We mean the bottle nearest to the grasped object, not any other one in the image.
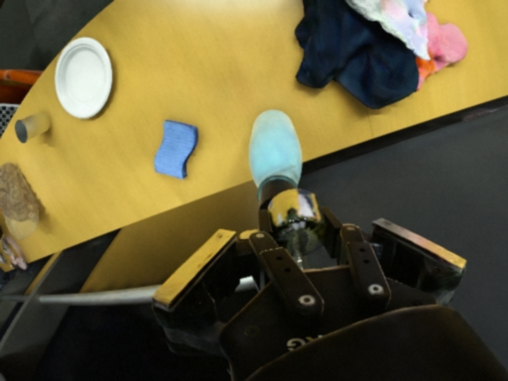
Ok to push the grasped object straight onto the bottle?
Not yet. Tilt the grasped object's rear end 2° left and 7° closer to the camera, pivoting on its leading end. Shift the grasped object 11.4 mm left and 9.9 mm farther from the camera. Then guide it straight on.
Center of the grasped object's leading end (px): [293, 209]
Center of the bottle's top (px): [279, 214]
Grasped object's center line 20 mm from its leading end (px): [297, 229]
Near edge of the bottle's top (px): [277, 196]
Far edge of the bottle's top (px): [281, 230]
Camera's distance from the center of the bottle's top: 18.8 cm
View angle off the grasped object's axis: 43°
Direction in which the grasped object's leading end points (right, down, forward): [0.00, -0.60, 0.80]
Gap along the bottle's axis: 10.0 mm
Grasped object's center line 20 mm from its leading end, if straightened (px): [296, 227]
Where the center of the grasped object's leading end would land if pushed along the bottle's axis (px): [292, 202]
